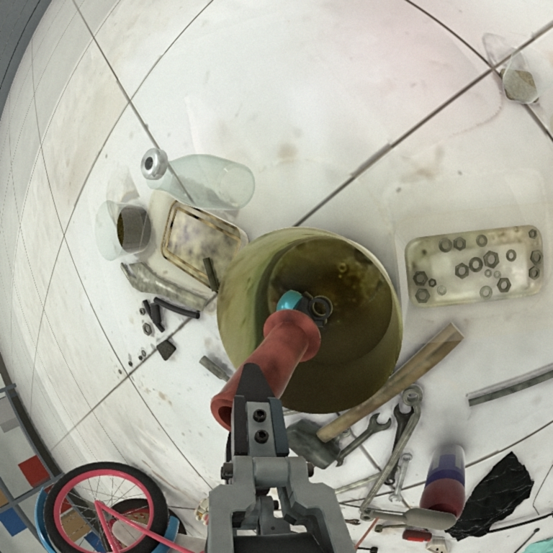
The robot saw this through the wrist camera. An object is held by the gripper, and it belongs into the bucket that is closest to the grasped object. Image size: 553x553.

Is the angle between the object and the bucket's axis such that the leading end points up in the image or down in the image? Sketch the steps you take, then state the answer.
Leading end at [292, 335]
30 mm back along its center line: [276, 358]
If it were straight, that would be at [274, 351]
The difference has a component of 6.1 px down in the image
At about 1.4 px/mm, that's 6.1 / 1.4 = 4.4 mm
Its back end leans asin(4.4 / 30) = 8° that way, so its leading end points up in the image
Answer: up

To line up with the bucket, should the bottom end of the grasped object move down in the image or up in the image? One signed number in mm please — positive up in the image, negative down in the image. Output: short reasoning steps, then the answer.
Leading end at [292, 335], bucket at [298, 330]
Gap along the axis ≈ 23.7 mm
Pushed straight in, it lands at [303, 324]
Its miss has a component of 6.4 px up in the image
Scale that way ≈ 1.16 px/mm
Offset = 6.4 / 1.16 = 5.5 mm
Answer: -5.5

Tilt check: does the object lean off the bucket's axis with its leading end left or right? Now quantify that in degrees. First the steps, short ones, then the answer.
Leading end at [292, 335]
30 mm back along its center line: [276, 358]
If it were straight, that would be at [274, 351]
The difference has a component of 2.1 px right
At about 1.46 px/mm, that's 2.1 / 1.46 = 1.4 mm
Its back end leans asin(1.4 / 30) = 3° that way, so its leading end points left
Answer: 3 deg left

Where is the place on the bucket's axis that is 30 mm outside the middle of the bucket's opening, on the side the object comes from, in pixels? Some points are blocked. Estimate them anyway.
[283, 344]

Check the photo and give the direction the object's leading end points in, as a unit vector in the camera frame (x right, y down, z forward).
[0.38, -0.32, 0.87]
